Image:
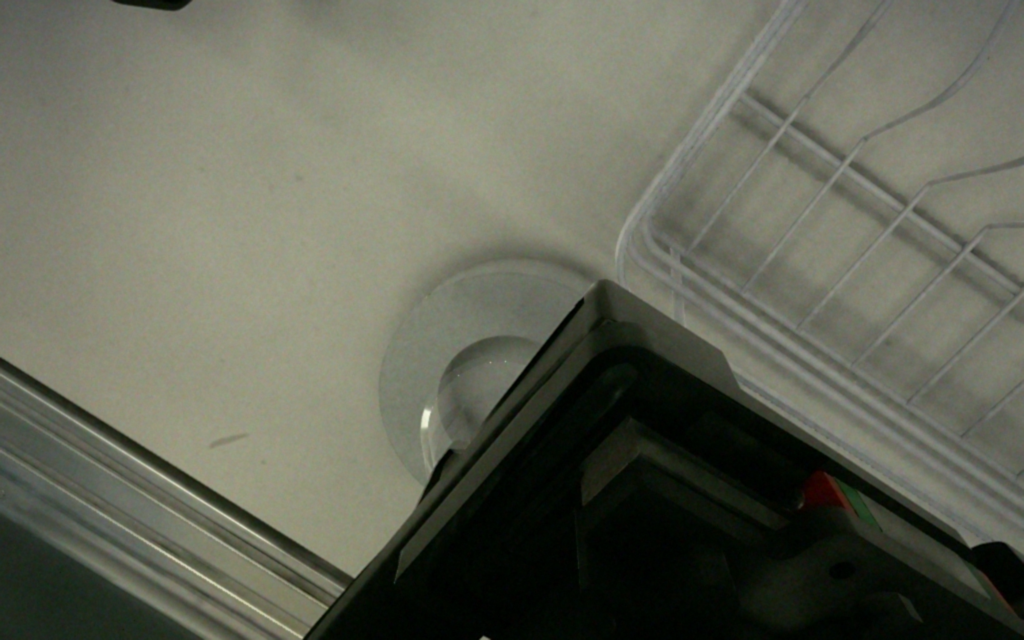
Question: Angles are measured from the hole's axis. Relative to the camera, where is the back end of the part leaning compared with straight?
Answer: Toward the camera
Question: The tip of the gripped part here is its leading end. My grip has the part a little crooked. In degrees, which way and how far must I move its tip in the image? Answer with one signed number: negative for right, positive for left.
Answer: -12°
